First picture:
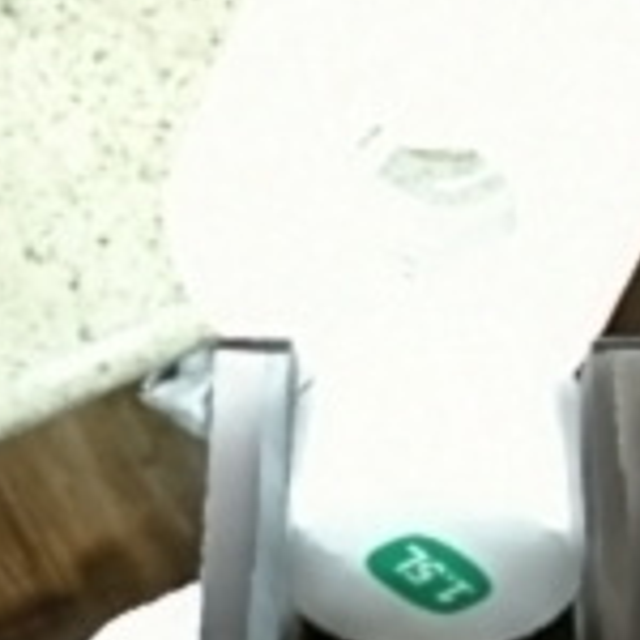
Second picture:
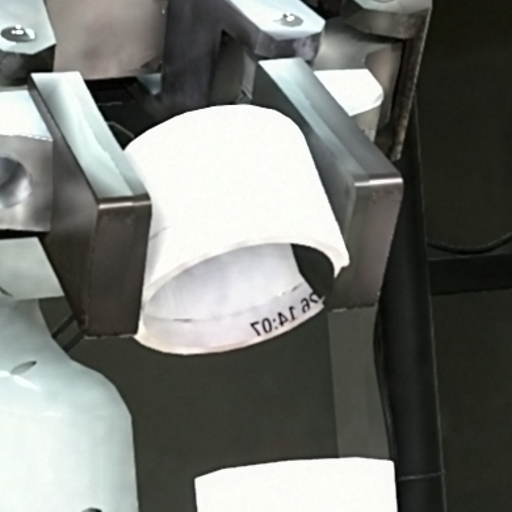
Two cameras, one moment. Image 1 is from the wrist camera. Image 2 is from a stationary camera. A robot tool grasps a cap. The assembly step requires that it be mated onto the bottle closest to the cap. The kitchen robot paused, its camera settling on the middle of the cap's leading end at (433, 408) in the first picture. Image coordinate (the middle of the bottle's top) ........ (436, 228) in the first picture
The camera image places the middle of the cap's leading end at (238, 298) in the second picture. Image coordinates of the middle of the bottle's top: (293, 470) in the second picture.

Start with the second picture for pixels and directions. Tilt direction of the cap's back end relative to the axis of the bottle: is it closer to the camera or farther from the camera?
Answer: farther
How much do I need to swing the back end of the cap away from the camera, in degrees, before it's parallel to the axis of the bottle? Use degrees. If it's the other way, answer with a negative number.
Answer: -27
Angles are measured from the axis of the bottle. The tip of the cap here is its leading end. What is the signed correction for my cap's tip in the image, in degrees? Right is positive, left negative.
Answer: -10°
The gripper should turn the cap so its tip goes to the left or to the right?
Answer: So the tip goes to the left.
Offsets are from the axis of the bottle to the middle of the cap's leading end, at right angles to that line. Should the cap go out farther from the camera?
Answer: No
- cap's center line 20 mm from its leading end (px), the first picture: (431, 562)
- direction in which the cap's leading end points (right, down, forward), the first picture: [-0.02, -0.66, 0.75]
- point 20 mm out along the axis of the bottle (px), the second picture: (281, 317)
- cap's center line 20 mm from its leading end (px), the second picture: (203, 178)
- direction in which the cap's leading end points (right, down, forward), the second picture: [0.22, 0.90, -0.37]
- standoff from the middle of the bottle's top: 23.0 mm
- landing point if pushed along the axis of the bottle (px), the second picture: (252, 464)
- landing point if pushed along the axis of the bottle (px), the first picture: (434, 348)
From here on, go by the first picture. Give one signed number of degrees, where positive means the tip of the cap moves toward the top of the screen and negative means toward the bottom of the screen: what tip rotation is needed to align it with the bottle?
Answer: -29
